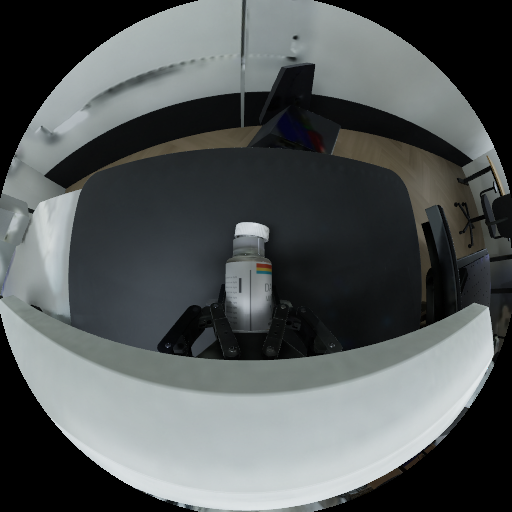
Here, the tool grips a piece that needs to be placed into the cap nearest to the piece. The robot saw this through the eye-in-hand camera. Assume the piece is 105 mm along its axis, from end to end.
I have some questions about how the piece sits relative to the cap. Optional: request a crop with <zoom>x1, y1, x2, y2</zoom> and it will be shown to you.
<zoom>170, 220, 310, 360</zoom>
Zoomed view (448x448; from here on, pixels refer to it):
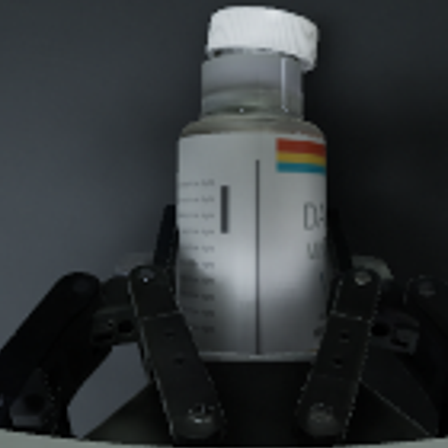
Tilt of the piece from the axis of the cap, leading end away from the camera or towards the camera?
Away
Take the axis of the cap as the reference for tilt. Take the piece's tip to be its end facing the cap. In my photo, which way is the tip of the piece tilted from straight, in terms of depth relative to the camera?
Away from the camera
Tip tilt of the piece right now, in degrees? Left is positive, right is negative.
+7.1°
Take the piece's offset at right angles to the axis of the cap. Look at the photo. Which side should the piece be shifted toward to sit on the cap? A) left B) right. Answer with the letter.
B
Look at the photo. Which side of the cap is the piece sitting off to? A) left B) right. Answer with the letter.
A
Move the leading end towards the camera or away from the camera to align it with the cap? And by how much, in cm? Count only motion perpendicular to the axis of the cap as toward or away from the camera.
Hard to tell from this view: probably between 1.10 cm towards and 1.20 cm away. A closer look or another angle would help.
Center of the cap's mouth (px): (260, 60)
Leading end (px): (252, 66)
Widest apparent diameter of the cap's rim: 95 px
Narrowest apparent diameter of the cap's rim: 20 px
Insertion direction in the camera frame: [0.12, -0.98, 0.12]
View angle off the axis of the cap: 77.7°
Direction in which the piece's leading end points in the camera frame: [0.00, -0.99, 0.17]
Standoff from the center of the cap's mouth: 0.41 cm
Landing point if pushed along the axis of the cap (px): (253, 55)
